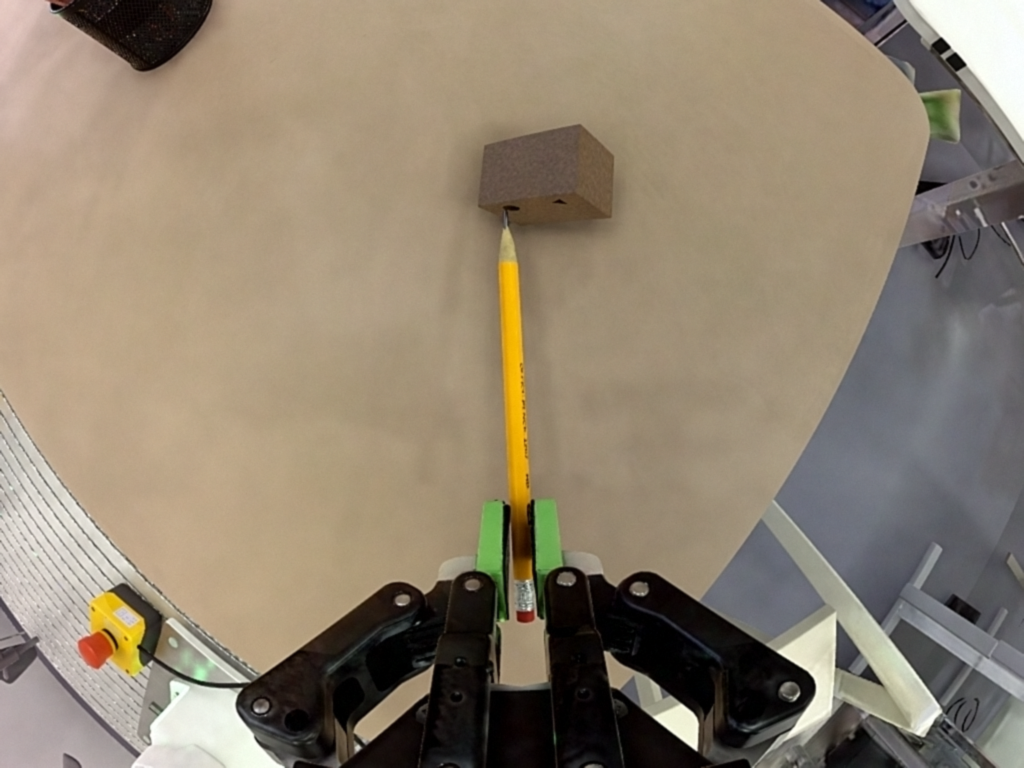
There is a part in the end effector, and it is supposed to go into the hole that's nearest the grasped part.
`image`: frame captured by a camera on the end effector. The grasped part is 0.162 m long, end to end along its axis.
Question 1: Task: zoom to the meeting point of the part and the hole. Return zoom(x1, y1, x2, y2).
zoom(460, 180, 560, 280)
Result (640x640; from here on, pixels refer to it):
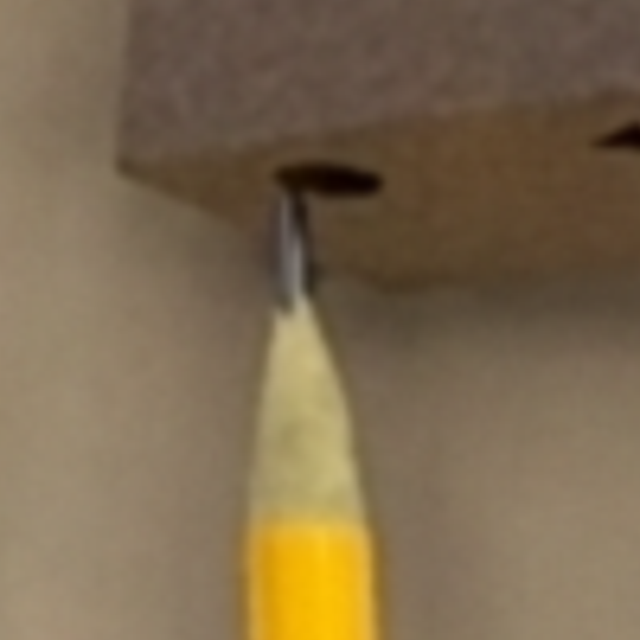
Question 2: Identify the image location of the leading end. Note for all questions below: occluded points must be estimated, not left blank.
(290, 189)
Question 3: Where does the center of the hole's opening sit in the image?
(328, 180)
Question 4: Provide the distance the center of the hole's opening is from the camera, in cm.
19.7 cm
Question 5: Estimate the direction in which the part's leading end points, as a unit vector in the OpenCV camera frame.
[-0.05, -0.98, 0.18]
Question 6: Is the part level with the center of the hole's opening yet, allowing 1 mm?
Yes
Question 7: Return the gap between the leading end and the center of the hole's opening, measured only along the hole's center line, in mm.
0.9 mm
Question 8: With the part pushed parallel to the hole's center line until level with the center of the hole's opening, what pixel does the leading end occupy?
(291, 176)
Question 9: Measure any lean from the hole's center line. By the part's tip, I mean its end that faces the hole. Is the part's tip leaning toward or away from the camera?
It's leaning away from the camera.
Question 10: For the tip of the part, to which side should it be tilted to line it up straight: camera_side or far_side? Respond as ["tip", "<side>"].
["tip", "camera_side"]
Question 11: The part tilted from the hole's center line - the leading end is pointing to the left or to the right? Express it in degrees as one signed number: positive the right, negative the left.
-7
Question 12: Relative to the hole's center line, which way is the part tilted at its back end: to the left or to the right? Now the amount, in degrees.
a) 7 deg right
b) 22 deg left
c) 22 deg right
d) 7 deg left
a
